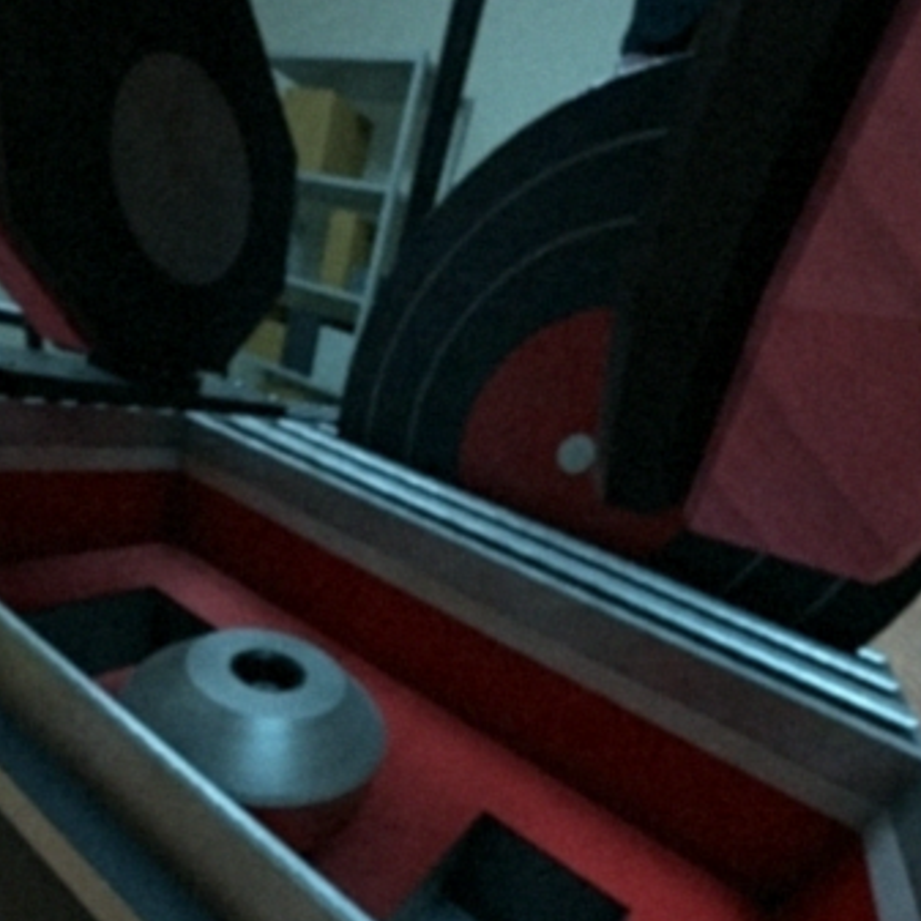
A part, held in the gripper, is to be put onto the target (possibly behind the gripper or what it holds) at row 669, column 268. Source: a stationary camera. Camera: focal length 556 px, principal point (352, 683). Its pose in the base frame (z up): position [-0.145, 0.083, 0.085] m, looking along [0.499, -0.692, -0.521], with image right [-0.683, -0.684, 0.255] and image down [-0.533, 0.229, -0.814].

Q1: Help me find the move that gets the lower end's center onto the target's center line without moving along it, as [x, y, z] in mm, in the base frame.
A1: [-4.6, 9.3, 0.0]

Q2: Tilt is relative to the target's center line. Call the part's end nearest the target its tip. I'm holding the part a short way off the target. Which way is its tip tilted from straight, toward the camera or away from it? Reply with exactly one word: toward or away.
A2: toward

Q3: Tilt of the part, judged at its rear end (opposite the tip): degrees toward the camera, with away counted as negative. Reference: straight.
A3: -2.1°

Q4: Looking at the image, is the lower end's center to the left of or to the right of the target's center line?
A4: Right

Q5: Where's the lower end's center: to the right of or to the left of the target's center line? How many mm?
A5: 3 mm right

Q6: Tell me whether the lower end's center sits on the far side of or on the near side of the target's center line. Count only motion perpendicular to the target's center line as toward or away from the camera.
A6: Far side

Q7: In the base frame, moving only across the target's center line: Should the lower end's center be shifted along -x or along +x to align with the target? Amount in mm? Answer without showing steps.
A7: 5 mm -x

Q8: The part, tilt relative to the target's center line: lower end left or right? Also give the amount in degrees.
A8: 4.1° right

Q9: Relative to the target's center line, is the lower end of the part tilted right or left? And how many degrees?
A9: 4.1° right

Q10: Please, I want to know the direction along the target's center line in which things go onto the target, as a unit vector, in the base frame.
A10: [0.00, 0.00, -1.00]

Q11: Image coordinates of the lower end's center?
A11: (350, 419)

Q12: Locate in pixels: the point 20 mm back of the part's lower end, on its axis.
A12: (385, 215)

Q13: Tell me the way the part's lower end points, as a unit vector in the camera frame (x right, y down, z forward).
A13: [-0.19, 0.85, 0.50]

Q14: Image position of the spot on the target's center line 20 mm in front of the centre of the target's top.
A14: (297, 531)

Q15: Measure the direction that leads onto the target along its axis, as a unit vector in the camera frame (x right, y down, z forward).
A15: [-0.25, 0.81, 0.52]

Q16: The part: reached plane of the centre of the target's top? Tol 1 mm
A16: No

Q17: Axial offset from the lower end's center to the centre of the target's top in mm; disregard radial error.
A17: 32 mm
